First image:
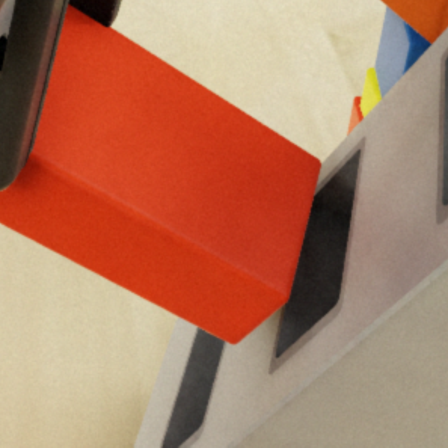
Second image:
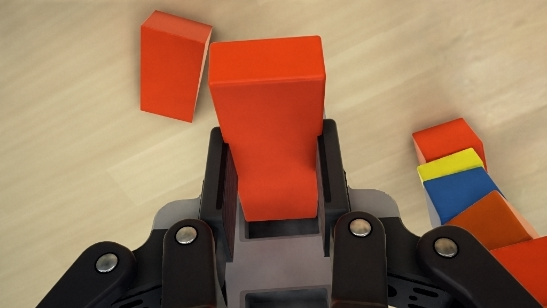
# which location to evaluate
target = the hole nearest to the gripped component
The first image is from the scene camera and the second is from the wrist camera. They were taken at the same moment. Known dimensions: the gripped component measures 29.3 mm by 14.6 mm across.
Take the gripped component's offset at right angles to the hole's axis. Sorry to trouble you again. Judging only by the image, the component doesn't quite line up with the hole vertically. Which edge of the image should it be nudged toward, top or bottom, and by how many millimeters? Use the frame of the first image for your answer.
Top, 3 mm
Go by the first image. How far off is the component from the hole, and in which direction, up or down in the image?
3 mm down
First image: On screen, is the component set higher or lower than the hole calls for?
lower
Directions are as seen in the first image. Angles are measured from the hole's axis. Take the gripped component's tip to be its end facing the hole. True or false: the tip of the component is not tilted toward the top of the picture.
True
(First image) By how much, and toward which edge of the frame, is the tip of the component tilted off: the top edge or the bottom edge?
3° toward the bottom edge
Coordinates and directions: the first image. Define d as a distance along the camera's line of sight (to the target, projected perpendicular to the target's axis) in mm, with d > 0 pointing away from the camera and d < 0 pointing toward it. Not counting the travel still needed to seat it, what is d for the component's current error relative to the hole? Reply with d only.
3
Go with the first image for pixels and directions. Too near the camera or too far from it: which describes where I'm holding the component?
Too far from it.
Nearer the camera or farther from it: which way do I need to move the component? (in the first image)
Nearer the camera.
